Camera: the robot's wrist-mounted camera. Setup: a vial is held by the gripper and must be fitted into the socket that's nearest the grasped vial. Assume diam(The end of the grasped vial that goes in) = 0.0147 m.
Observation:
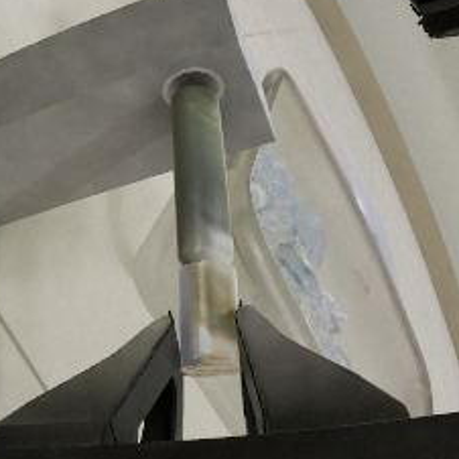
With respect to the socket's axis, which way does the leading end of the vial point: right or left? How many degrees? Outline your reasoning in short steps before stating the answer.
Leading end at (193, 98)
50 mm back along its center line: (205, 250)
If it were straight, that would be at (215, 239)
The difference has a component of 12.3 px left
At about 3.92 px/mm, that's 12.3 / 3.92 = 3.1 mm
Its tail end leans asin(3.1 / 50) = 4° that way, so its leading end points right
So: right, 4°
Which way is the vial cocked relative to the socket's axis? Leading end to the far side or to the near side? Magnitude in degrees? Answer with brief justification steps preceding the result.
If it were straight, the vial would be seen about 45° from end-on
It's seen about 51° from end-on
Its tail end leans 51 - 45 = 6° to the far side, so its leading end points to the near side
So: near side, 6°
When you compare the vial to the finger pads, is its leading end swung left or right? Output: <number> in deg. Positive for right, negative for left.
2
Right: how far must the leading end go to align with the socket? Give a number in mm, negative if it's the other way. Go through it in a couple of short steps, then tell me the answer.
Leading end at (193, 98), socket at (193, 90)
Gap along the axis ≈ 1.3 mm
Pushed straight in, it lands at (193, 95)
Its miss has a component of 1.0 px left
Scale that way ≈ 3.36 px/mm
Offset = 1.0 / 3.36 = 0.3 mm
So: 0.3
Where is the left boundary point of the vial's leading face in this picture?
(169, 101)
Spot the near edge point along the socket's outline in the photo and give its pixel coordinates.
(190, 71)
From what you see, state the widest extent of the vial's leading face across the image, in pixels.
48 px
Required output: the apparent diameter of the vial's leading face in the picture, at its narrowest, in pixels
30 px
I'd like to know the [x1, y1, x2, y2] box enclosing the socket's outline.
[167, 71, 219, 107]
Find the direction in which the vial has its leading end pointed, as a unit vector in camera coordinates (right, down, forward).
[-0.01, -0.95, 0.32]
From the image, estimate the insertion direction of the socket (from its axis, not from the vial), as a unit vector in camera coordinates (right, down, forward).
[-0.06, -0.90, 0.43]
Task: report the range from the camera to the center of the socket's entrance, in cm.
18.1 cm
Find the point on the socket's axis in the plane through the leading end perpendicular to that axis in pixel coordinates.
(193, 93)
